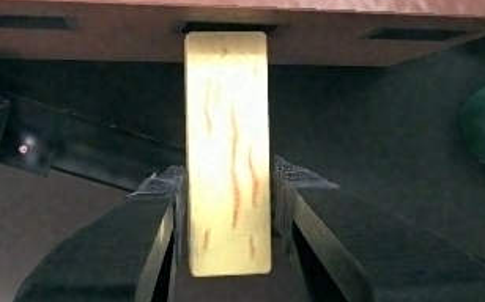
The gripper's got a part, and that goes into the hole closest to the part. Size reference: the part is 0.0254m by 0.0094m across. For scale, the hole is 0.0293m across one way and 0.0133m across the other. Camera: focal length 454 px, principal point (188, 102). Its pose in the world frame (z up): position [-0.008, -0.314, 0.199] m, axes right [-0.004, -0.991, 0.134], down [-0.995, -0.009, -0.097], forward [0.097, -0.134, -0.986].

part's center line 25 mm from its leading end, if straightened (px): (225, 111)

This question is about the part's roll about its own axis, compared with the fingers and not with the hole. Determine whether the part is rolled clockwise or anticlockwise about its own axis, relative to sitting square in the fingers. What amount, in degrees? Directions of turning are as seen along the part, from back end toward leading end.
6.1 degrees clockwise

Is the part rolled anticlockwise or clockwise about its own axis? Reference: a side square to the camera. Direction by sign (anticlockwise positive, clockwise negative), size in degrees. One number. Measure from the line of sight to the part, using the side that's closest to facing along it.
-8.8
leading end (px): (224, 33)
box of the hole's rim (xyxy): [180, 21, 280, 35]
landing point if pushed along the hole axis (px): (224, 29)
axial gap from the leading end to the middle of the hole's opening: 0.0013 m
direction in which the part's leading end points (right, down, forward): [-0.02, -1.00, 0.01]

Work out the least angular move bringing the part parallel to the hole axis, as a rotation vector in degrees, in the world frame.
[0, 5, -2]
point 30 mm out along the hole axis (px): (230, 123)

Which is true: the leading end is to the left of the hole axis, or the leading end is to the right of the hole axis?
left

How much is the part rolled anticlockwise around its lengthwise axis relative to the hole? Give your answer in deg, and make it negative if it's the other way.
3.9

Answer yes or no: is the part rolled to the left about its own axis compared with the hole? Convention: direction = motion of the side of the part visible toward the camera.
yes
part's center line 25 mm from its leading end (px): (226, 111)
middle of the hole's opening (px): (229, 29)

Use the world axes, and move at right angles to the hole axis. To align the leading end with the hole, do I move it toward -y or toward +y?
-y

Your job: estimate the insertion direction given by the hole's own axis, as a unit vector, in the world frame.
[1.00, 0.00, 0.00]

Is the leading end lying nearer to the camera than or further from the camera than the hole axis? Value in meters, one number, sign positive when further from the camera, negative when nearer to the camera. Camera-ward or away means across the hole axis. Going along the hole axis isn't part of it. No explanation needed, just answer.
0.0002

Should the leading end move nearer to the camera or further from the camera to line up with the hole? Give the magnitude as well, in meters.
0.0002 m nearer

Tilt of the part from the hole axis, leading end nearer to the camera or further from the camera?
nearer

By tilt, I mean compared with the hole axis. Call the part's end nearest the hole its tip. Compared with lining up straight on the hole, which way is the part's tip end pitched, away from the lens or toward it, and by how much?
Toward the lens, 5.3°
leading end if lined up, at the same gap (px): (229, 33)
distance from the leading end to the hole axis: 0.0015 m
